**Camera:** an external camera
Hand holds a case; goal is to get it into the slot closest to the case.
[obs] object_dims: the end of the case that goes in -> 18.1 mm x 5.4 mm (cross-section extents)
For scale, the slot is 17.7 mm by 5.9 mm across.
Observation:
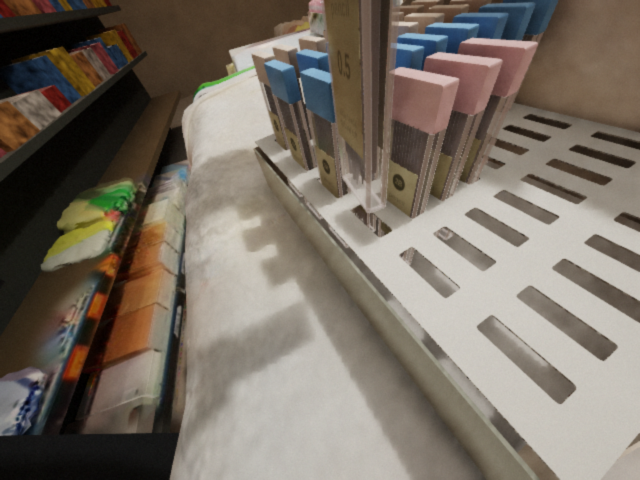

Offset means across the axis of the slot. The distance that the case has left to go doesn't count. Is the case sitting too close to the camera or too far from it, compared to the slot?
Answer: Too close
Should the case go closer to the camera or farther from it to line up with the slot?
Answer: Farther
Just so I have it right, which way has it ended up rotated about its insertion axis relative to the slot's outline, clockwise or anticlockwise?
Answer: Clockwise
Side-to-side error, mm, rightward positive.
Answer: -3 mm
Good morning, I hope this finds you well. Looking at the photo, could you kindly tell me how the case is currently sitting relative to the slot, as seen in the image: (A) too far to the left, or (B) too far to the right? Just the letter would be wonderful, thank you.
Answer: A
